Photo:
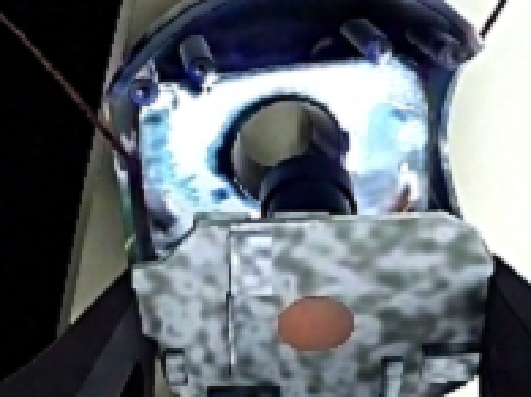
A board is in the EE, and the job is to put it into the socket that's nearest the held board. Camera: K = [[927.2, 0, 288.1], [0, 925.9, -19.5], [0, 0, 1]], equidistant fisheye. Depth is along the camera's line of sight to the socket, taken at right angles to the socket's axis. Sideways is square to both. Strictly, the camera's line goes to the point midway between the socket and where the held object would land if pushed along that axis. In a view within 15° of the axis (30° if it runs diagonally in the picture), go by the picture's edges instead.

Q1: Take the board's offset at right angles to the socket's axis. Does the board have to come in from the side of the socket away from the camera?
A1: No
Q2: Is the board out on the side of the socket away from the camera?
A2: No
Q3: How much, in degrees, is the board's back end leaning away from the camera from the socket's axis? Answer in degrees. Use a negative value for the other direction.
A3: 6
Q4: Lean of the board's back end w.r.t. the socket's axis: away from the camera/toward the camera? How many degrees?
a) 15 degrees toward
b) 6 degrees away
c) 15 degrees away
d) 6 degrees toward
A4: b
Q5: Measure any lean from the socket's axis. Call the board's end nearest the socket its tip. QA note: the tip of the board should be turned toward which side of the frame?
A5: Left
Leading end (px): (307, 191)
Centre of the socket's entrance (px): (289, 156)
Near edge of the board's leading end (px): (287, 156)
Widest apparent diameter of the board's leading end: 94 px
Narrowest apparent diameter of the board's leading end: 75 px
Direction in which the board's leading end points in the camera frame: [-0.02, -0.39, 0.92]
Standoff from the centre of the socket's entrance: 28.3 mm
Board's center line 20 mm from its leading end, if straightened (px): (336, 243)
